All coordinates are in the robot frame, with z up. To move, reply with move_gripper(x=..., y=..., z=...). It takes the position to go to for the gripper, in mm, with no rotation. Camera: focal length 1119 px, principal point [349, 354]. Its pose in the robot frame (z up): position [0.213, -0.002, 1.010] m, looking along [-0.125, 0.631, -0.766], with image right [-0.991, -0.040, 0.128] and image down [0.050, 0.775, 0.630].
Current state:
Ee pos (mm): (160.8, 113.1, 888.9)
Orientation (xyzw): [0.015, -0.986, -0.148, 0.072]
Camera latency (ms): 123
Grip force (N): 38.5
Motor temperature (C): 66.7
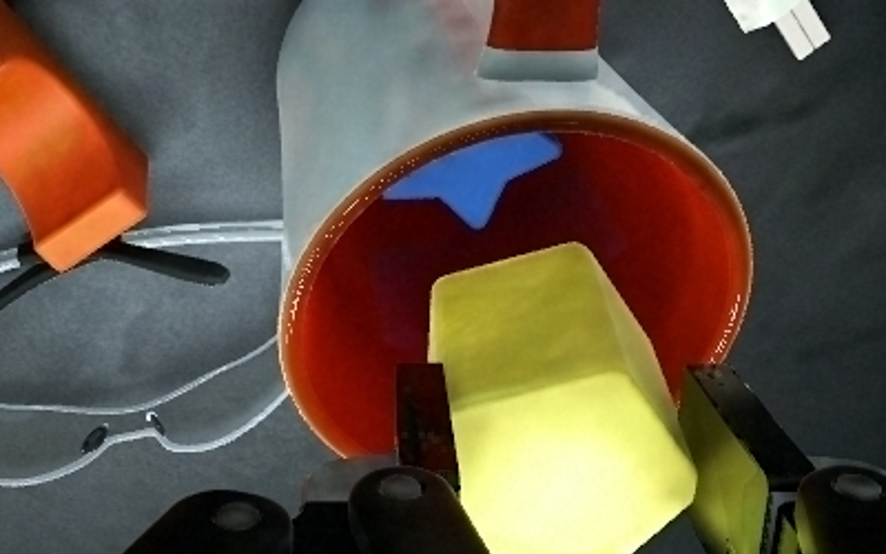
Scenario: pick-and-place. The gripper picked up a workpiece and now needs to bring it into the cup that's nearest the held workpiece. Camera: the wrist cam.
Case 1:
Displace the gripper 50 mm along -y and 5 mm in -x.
move_gripper(x=155.8, y=63.1, z=888.9)
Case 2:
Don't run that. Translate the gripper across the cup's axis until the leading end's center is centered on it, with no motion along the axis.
move_gripper(x=158.6, y=120.0, z=888.9)
